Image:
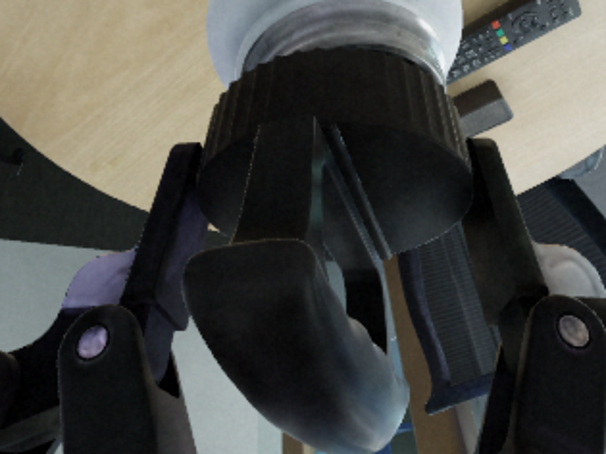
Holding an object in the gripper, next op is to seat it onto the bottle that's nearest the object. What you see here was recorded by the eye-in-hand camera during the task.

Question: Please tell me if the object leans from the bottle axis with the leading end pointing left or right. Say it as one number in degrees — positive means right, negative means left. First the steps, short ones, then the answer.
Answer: Leading end at (335, 138)
50 mm back along its center line: (338, 342)
If it were straight, that would be at (363, 339)
The difference has a component of 25.5 px left
At about 5.07 px/mm, that's 25.5 / 5.07 = 5.0 mm
Its rear end leans asin(5.0 / 50) = 6° that way, so its leading end points right
So: 6
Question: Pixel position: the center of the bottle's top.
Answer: (350, 120)
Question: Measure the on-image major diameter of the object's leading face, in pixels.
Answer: 247 px
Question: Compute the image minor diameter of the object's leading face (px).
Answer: 153 px
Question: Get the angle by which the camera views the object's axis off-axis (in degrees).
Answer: 53°
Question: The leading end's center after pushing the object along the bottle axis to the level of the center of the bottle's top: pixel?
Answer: (332, 122)
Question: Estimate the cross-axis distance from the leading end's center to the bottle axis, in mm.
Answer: 5.4 mm
